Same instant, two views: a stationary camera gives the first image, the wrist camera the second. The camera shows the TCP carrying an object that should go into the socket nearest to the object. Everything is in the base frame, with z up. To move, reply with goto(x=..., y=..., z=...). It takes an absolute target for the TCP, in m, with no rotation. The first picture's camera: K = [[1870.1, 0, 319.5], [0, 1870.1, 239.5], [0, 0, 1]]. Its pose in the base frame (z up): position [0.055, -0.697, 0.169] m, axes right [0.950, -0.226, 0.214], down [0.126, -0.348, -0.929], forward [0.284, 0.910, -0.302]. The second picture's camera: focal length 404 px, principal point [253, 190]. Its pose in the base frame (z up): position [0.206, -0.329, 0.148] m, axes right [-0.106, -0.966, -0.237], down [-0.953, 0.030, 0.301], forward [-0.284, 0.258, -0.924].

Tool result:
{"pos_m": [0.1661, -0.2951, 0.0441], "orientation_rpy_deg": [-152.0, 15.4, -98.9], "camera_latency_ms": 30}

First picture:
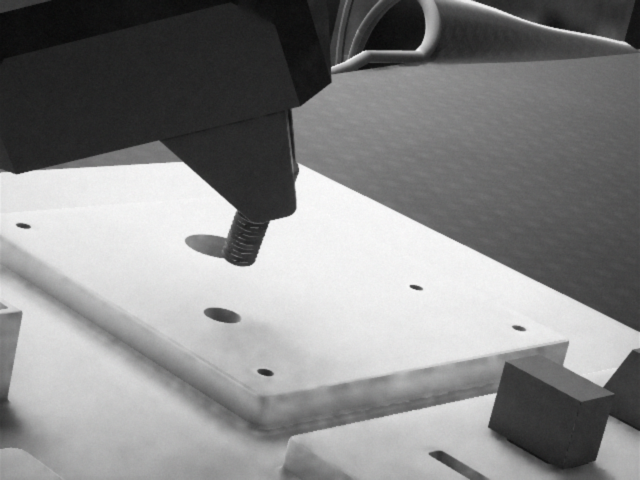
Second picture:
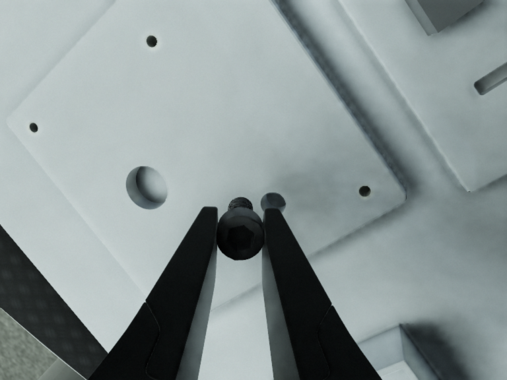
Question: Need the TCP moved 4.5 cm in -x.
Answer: goto(x=0.1211, y=-0.2951, z=0.0441)

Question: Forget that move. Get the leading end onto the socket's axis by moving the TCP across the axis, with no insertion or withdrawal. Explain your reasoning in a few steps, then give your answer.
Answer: Now at [0.1661, -0.2951, 0.0441]
Move by [-0.0029, -0.0085, 0.0000]
x: 0.1661 - 0.0029 = 0.1632
y: -0.2951 - 0.0085 = -0.3036
z: 0.0441 + 0.0000 = 0.0441
Answer: goto(x=0.1632, y=-0.3036, z=0.0441)
